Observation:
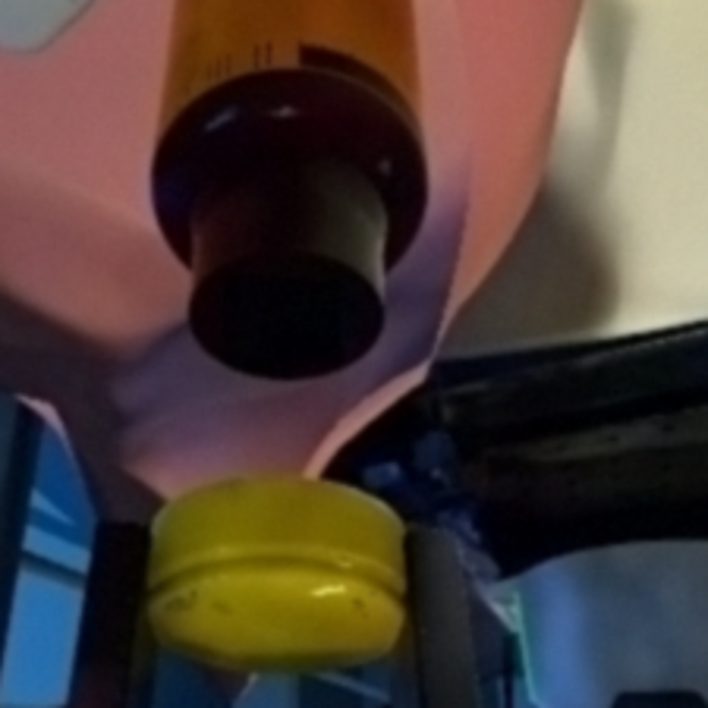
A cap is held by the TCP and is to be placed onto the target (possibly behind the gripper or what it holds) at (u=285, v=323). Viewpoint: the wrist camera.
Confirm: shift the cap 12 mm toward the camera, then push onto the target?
Not yet. Tilt the cap's tail end 7° away from the camera, pivoting on its leading end. Then make that move, and push it straight on.
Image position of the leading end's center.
(278, 546)
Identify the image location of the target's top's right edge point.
(384, 326)
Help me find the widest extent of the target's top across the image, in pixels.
197
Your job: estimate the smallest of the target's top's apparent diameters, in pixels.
130
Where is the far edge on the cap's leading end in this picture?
(277, 597)
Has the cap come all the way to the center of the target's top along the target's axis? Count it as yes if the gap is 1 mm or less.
no
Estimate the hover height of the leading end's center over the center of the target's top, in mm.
34
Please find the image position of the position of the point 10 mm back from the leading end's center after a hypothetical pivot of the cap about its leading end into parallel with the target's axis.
(277, 607)
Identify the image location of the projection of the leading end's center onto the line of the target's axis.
(281, 517)
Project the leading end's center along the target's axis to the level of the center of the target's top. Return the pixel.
(283, 367)
